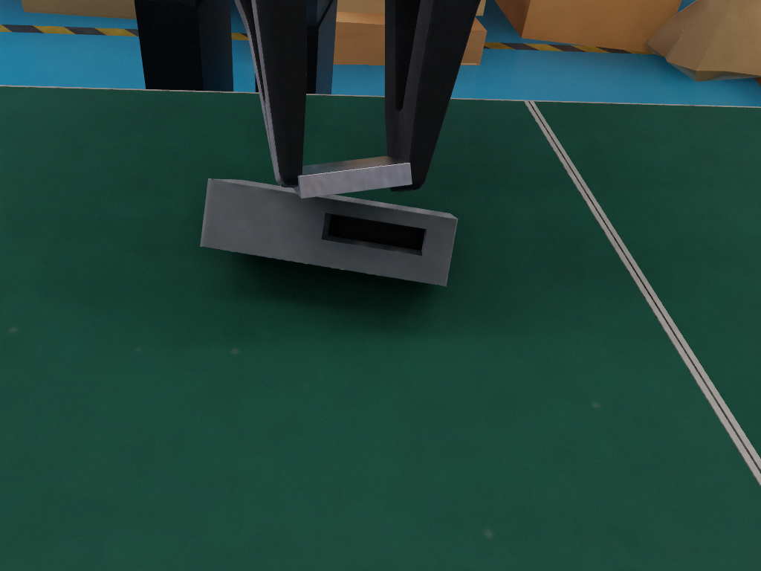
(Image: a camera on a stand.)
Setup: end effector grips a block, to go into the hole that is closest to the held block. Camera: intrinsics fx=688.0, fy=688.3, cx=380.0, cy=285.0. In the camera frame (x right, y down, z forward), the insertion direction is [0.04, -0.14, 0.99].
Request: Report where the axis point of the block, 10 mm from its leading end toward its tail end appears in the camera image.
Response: (347,175)
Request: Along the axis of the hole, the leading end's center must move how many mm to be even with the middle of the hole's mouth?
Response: Can't tell exactly from nearly end-on: about 0 to 11 mm. A side view would settle it.
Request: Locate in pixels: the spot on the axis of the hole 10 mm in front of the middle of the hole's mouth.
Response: (371,238)
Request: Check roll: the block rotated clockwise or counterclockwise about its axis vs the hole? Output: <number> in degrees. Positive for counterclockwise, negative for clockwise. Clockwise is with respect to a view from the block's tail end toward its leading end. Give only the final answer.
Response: 15
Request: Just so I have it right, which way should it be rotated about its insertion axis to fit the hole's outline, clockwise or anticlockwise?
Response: Clockwise
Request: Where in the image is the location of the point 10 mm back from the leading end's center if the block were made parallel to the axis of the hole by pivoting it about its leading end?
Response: (334,170)
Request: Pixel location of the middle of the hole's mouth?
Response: (374,234)
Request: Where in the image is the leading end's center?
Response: (339,171)
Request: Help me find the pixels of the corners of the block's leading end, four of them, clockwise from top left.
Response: (289,167), (386,155), (388,175), (291,187)
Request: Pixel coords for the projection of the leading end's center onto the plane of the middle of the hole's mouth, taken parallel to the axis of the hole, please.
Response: (341,171)
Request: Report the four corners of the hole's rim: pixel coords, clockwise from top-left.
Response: (325,212), (427,229), (422,255), (321,239)
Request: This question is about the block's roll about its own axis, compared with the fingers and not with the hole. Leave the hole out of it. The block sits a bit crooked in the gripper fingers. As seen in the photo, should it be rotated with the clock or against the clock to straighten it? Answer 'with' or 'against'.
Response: with
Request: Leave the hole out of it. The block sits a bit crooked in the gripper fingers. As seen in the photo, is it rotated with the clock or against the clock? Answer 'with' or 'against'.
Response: against
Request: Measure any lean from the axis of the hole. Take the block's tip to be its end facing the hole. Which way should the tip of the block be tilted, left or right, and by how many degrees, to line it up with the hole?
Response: Right, 14 degrees
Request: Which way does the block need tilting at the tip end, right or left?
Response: Right
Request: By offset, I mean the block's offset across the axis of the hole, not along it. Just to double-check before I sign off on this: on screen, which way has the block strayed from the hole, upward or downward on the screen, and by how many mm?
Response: Upward, 13 mm
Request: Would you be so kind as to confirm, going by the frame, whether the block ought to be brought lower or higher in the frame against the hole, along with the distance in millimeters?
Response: Lower, 13 mm
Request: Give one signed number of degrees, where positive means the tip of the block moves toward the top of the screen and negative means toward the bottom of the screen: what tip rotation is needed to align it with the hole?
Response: -6
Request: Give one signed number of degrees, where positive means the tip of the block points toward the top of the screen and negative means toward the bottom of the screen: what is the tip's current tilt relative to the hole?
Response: 6
